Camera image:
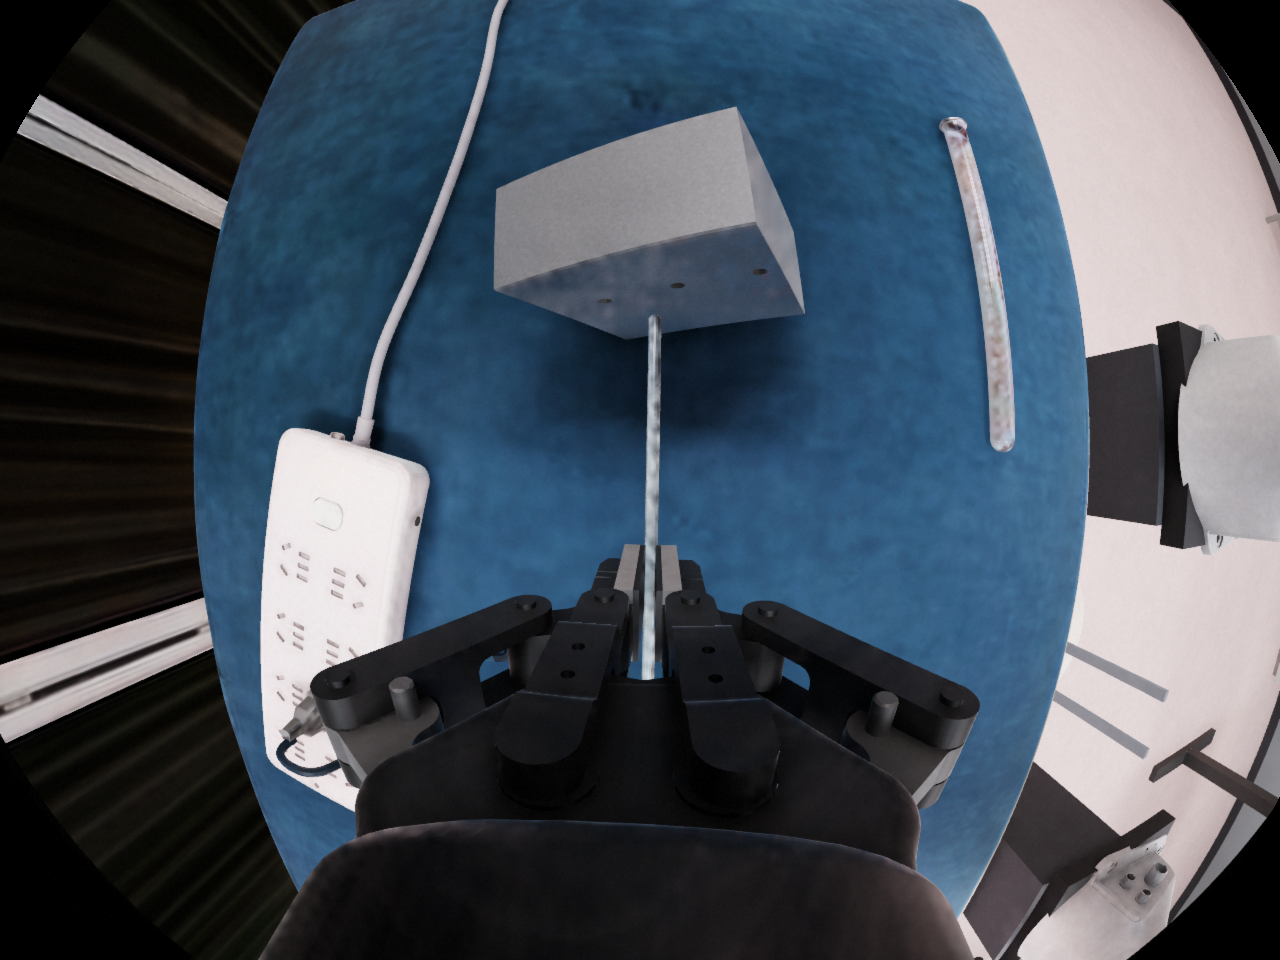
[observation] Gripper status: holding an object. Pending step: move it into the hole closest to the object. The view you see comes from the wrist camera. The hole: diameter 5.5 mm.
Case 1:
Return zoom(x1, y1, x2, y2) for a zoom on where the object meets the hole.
zoom(600, 260, 730, 390)
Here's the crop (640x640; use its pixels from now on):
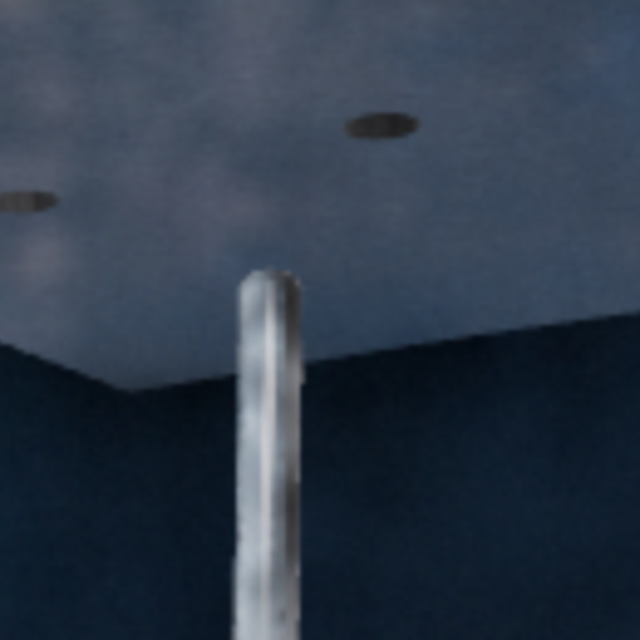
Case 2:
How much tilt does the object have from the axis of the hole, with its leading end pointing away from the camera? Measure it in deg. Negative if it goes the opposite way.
4
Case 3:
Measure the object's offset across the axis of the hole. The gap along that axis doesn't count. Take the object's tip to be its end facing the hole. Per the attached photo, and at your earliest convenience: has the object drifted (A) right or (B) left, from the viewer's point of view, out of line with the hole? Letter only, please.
B
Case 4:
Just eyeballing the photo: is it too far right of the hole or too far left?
It's too far left.
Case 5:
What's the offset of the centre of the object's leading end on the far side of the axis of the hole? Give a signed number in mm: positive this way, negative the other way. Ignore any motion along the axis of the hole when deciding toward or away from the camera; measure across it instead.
1
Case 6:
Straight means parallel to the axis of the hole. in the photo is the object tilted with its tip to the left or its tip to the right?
right
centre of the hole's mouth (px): (381, 126)
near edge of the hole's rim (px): (381, 113)
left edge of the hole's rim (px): (341, 129)
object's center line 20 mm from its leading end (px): (267, 553)
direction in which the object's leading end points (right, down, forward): [0.02, -1.00, 0.01]
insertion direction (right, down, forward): [-0.06, -1.00, -0.04]
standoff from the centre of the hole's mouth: 10 mm
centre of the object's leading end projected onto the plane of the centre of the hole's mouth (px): (262, 141)
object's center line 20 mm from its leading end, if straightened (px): (289, 556)
